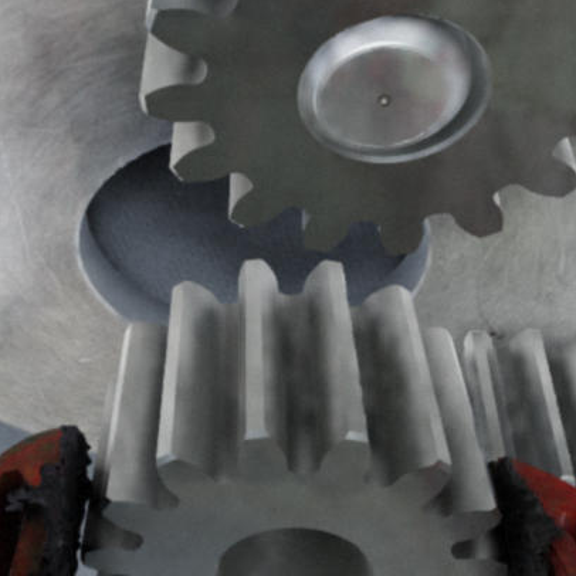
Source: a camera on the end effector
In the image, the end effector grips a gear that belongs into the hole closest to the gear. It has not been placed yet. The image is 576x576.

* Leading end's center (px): [283, 394]
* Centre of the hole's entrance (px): [251, 261]
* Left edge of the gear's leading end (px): [110, 394]
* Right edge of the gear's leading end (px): [459, 393]
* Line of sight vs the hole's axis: 51°
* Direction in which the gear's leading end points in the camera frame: [0.03, -0.58, 0.81]
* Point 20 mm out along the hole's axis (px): [249, 378]
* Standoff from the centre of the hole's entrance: 26 mm
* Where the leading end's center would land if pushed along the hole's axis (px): [281, 234]
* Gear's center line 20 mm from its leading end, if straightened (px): [285, 555]
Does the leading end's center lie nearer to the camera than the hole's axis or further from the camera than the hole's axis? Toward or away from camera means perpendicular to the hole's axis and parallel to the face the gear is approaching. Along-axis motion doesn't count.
Nearer
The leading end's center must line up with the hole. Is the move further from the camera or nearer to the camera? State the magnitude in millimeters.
Further, 6 mm
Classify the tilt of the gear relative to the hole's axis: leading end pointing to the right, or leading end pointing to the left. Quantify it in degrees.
Left, 1°
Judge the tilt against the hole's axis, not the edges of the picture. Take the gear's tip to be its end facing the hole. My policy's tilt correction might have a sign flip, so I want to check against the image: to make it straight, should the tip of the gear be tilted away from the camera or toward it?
The tip should be tilted toward the camera.
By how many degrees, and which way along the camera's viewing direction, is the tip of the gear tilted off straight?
13° away from the camera
